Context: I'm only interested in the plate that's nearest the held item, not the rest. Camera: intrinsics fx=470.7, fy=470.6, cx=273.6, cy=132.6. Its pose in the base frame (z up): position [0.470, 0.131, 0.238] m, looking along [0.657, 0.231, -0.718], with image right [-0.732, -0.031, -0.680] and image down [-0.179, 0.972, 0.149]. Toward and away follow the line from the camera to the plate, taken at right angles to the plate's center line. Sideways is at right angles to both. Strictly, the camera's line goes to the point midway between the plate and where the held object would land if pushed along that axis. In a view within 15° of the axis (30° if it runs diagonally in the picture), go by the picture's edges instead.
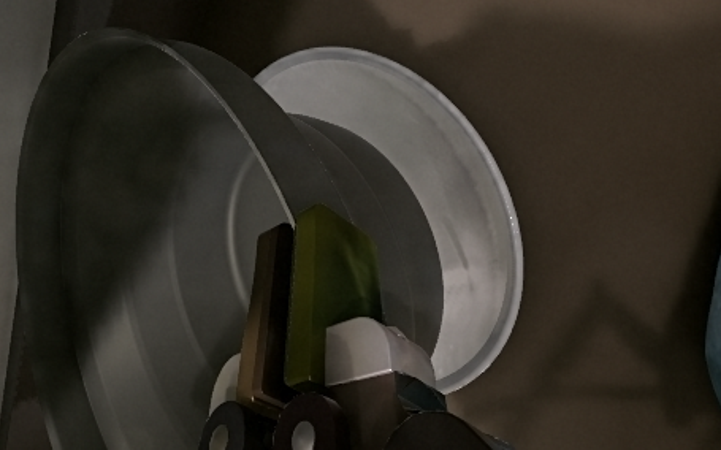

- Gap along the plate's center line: 23.8 mm
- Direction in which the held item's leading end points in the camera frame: [0.71, -0.07, 0.70]

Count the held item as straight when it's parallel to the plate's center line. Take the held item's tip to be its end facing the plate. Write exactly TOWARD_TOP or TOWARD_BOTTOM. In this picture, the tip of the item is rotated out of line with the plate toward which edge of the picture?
TOWARD_BOTTOM

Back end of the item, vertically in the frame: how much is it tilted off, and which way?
5°, up

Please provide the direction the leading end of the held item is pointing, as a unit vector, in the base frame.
[-0.05, 0.07, -1.00]

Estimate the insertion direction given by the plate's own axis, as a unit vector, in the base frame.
[0.00, 0.00, -1.00]

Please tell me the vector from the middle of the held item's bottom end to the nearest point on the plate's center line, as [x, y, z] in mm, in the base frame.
[9.0, -6.2, 0.0]
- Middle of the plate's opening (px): (330, 226)
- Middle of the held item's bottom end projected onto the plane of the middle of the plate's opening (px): (343, 241)

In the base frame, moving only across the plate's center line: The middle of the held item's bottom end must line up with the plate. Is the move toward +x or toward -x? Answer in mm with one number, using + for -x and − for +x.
-9.0
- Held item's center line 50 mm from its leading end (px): (246, 283)
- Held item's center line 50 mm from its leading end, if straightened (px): (250, 292)
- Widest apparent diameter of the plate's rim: 360 px
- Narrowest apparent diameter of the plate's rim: 264 px
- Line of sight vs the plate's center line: 41 deg

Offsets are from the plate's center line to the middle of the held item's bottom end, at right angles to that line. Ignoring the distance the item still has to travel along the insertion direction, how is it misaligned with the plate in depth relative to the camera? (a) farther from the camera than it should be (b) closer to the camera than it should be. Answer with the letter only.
b

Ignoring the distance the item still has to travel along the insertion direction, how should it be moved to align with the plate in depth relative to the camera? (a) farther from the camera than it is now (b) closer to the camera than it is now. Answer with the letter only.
a

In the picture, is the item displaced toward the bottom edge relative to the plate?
Yes
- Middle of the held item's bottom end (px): (317, 255)

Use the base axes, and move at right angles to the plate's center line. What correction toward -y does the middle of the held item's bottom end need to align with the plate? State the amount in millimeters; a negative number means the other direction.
6.2
